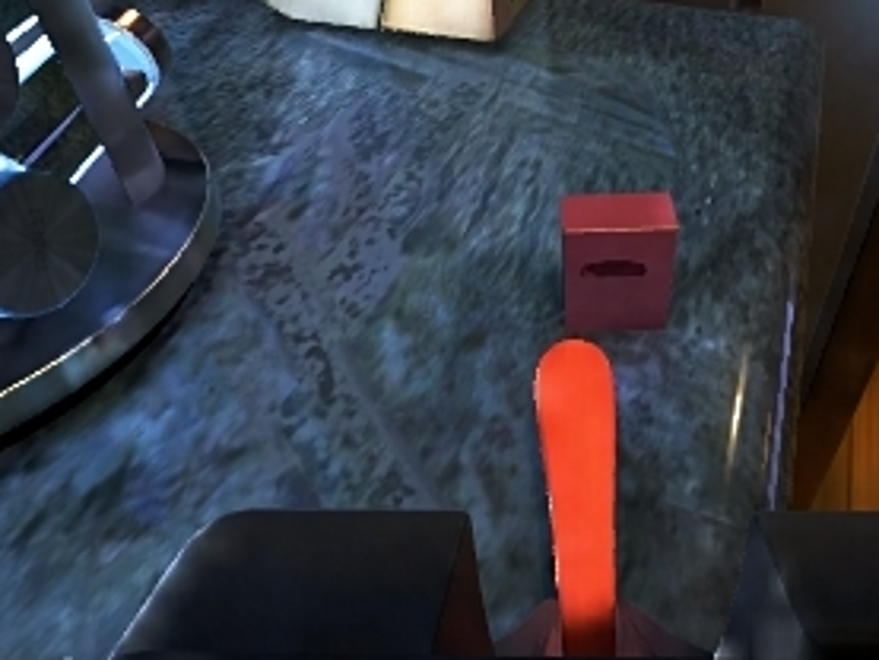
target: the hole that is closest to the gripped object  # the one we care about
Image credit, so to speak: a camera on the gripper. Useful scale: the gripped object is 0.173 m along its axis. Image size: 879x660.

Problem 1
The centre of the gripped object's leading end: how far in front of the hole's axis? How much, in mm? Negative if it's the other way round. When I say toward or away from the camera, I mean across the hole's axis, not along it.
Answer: 4.4

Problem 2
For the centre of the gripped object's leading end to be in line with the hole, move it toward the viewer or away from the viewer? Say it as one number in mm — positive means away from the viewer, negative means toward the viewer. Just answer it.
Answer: 4.4

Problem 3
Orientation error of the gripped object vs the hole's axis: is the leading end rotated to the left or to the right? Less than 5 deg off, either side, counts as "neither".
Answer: neither

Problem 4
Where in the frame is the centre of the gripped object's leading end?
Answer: x=573, y=344

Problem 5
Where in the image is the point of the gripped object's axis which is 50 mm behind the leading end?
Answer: x=585, y=513

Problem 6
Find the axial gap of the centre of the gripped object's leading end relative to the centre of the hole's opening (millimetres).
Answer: 33.6 mm

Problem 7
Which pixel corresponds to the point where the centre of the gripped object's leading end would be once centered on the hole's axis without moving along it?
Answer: x=624, y=348
